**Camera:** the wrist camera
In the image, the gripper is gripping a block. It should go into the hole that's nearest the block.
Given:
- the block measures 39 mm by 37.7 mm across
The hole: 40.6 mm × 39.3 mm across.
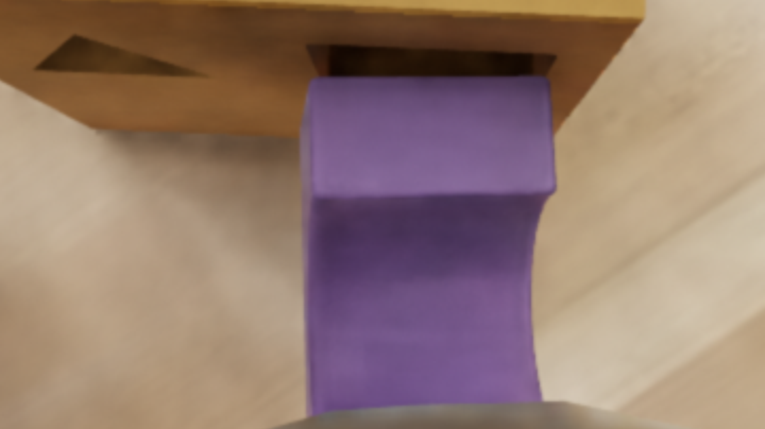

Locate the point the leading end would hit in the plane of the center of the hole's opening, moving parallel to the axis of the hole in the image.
x=416, y=72
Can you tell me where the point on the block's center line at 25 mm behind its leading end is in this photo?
x=420, y=248
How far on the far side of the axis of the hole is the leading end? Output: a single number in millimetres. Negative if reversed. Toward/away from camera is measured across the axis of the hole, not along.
-2
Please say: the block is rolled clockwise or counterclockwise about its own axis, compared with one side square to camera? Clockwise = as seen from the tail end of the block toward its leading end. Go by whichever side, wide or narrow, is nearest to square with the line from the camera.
Clockwise
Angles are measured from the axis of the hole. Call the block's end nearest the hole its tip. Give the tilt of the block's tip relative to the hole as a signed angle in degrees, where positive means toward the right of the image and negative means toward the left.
-5°
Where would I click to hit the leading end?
x=414, y=101
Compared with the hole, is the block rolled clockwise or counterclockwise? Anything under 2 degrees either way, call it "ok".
Clockwise
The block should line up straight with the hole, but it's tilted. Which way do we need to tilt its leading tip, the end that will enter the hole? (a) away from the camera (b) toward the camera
b
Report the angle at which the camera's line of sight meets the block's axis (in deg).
78
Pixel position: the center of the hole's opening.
x=430, y=76
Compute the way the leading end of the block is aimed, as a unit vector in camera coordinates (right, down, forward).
[-0.04, -0.99, 0.16]
